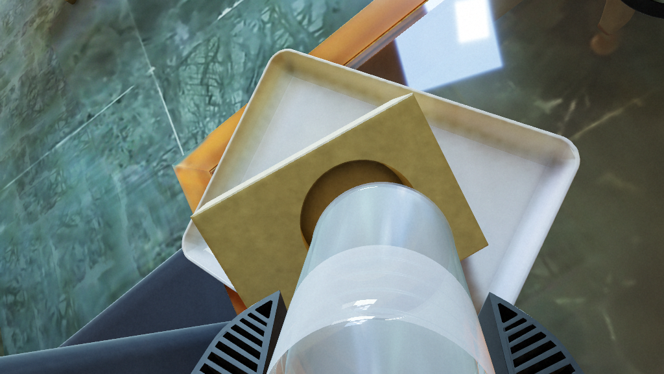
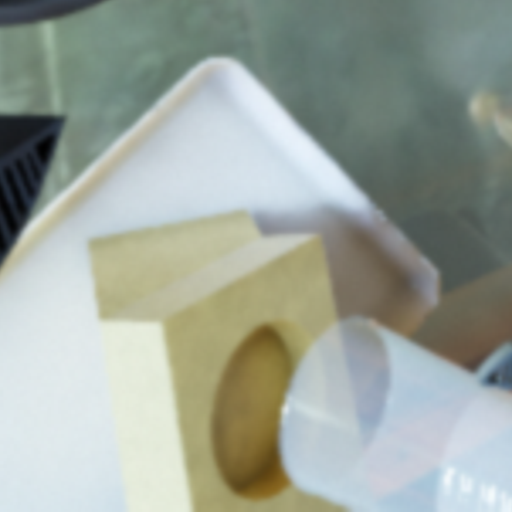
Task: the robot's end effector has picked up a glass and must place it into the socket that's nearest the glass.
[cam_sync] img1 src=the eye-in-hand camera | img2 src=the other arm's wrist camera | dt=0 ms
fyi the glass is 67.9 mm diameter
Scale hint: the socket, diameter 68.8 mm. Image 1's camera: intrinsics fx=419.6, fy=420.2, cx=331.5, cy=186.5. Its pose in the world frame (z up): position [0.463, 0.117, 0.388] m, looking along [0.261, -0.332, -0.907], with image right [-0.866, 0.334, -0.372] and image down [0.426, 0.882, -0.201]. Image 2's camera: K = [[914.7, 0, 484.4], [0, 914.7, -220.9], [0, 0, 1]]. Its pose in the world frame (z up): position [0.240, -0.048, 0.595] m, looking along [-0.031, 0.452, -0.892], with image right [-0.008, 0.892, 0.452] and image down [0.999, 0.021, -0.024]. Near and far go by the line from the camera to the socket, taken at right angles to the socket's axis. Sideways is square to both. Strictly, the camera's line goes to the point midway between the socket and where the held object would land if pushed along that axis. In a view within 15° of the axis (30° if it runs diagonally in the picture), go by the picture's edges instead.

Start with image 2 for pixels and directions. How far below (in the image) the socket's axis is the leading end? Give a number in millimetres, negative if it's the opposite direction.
-4
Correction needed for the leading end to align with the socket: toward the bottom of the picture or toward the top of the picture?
Down
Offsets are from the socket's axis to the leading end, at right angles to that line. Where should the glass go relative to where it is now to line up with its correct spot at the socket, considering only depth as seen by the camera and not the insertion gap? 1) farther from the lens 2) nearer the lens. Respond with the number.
2
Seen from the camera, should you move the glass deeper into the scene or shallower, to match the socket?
Shallower
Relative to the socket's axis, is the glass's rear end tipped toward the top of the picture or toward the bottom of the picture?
Down
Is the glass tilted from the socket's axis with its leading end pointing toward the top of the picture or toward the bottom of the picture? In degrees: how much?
Up, 13 deg
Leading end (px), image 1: [381, 252]
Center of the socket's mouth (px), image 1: [361, 221]
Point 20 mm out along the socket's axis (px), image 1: [368, 229]
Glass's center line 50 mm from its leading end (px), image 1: [380, 292]
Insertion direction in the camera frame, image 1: [-0.10, -0.13, 0.99]
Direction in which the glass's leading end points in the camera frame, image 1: [0.12, -0.14, 0.98]
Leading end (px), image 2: [338, 401]
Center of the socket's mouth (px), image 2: [271, 406]
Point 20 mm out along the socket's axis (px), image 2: [302, 408]
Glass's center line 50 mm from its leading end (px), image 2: [420, 440]
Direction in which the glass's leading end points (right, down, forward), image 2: [-0.78, 0.10, 0.62]
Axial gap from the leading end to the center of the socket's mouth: 35 mm
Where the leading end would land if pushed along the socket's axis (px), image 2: [285, 397]
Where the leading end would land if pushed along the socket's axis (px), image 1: [368, 234]
